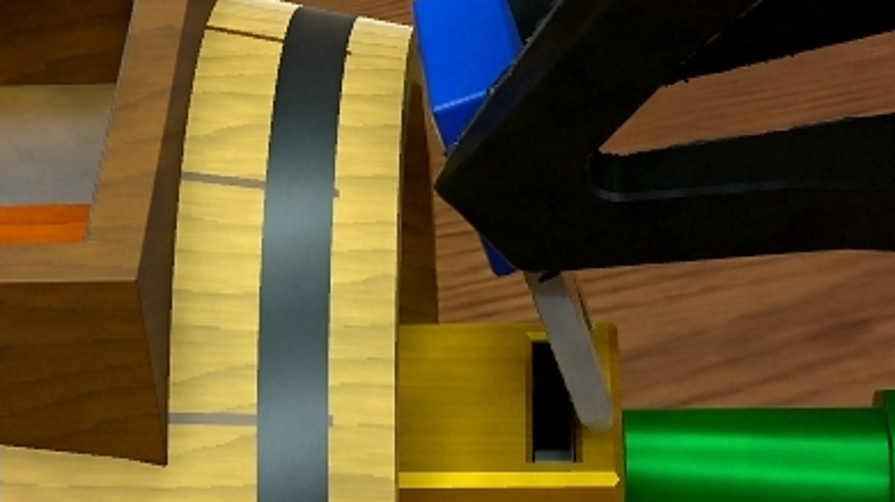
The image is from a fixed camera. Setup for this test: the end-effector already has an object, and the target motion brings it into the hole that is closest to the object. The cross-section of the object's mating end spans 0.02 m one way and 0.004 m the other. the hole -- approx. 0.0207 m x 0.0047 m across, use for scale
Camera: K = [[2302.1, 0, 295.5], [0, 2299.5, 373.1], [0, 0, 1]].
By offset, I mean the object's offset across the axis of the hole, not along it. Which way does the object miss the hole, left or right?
right
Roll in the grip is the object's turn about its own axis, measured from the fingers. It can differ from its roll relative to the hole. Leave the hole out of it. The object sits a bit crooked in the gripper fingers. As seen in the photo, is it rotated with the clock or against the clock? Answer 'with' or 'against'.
against
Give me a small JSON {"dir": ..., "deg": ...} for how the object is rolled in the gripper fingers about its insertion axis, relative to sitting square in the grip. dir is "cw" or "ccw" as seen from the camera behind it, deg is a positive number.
{"dir": "ccw", "deg": 10}
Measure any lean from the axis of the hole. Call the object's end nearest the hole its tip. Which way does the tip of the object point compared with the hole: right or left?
Right
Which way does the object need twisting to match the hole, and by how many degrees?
Clockwise, 7°
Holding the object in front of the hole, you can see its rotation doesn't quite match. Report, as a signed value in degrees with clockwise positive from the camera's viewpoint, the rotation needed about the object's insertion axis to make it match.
+7 degrees
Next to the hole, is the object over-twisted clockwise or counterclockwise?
counterclockwise
